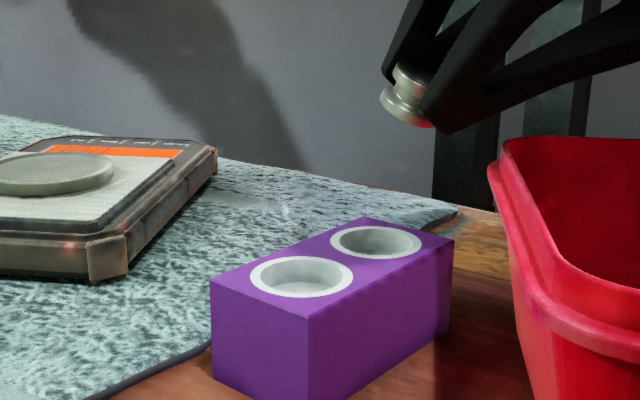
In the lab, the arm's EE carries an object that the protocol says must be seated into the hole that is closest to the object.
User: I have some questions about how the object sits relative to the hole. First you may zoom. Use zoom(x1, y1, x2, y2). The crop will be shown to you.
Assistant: zoom(250, 10, 550, 310)
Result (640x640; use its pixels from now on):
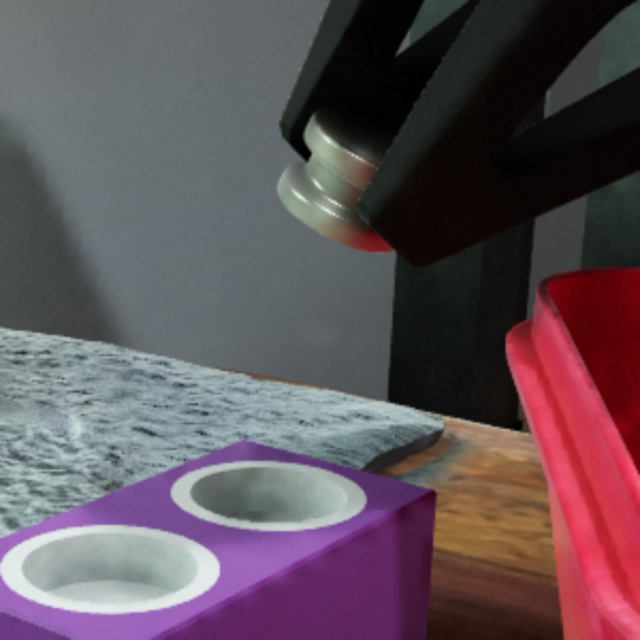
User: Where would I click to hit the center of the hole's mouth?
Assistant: (268, 493)
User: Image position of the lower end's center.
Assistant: (336, 216)
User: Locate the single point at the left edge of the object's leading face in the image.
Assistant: (275, 189)
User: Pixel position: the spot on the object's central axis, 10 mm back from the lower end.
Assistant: (373, 147)
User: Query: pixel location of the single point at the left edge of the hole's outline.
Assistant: (189, 490)
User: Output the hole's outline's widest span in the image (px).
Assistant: 158 px
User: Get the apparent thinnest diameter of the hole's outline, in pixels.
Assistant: 56 px
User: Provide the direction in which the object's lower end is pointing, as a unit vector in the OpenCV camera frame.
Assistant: [-0.39, 0.79, 0.48]
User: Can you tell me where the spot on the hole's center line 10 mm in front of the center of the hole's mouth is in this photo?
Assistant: (271, 422)
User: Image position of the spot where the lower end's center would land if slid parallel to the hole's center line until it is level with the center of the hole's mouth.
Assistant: (322, 494)
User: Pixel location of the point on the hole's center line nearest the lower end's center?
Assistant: (278, 215)
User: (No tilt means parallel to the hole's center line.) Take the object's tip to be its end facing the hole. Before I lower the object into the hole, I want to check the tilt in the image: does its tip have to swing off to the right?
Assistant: Yes
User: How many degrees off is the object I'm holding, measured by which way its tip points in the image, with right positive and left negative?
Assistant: -23°
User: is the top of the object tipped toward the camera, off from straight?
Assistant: yes
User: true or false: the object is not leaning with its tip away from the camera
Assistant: false
